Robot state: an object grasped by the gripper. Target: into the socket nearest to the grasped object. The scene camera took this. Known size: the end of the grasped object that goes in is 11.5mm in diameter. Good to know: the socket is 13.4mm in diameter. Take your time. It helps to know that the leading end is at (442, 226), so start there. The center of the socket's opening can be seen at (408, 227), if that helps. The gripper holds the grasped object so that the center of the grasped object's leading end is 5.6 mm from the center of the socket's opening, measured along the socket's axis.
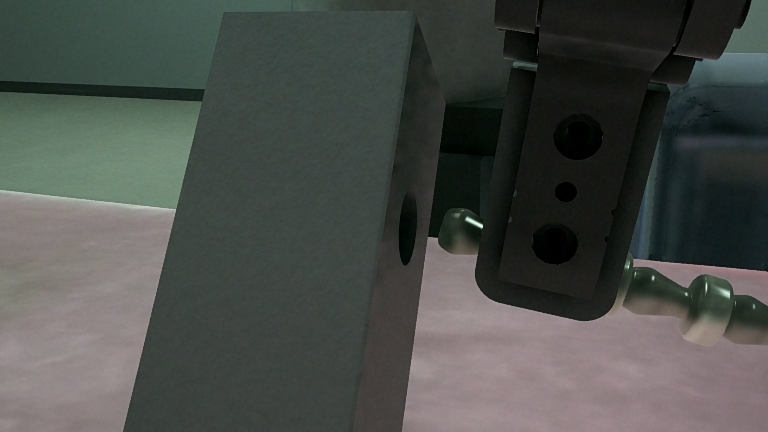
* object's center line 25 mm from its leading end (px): (582, 269)
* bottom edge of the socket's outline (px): (405, 265)
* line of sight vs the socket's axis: 77 degrees
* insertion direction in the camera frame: [-0.96, -0.07, 0.26]
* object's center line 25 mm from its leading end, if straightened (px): (589, 237)
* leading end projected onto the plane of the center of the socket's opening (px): (410, 224)
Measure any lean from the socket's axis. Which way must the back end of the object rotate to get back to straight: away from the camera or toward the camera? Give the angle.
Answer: Toward the camera, 6°
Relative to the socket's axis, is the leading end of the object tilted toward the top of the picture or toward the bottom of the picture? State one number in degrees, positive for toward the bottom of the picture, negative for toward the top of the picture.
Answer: -13
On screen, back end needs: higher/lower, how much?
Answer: Higher, 13°
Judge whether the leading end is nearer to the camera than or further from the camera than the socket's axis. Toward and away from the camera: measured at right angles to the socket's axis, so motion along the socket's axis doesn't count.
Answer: further
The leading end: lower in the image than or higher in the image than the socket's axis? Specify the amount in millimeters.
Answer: 0.6 mm higher
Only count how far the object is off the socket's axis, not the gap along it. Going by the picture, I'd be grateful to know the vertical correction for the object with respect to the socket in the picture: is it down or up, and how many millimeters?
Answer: Down, 0.6 mm
